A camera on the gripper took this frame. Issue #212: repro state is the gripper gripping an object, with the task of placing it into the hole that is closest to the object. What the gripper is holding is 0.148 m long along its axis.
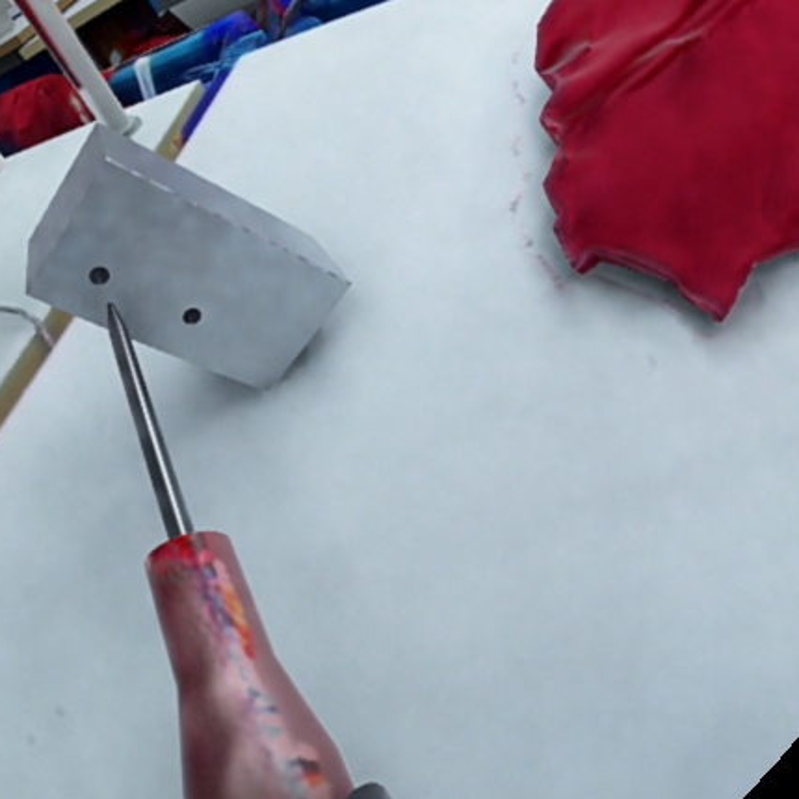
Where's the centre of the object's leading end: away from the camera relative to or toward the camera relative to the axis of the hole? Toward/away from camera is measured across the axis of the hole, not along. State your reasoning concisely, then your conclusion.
Leading end at (110, 305), hole at (99, 275)
Gap along the axis ≈ 2.2 mm
Pushed straight in, it lands at (109, 300)
Its miss has a component of 26.2 px away from the camera
Scale that way ≈ 3.26 px/mm
Offset = 26.2 / 3.26 = 8.0 mm
Answer: away
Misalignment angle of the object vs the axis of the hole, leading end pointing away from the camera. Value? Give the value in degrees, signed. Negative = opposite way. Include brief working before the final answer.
Leading end at (110, 305)
50 mm back along its center line: (153, 447)
If it were straight, that would be at (133, 440)
The difference has a component of 10.4 px away from the camera
At about 3.44 px/mm, that's 10.4 / 3.44 = 3.0 mm
Its rear end leans asin(3.0 / 50) = 3° that way, so its leading end points toward the camera
Answer: -3
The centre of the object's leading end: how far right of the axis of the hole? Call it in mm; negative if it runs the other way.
1.6
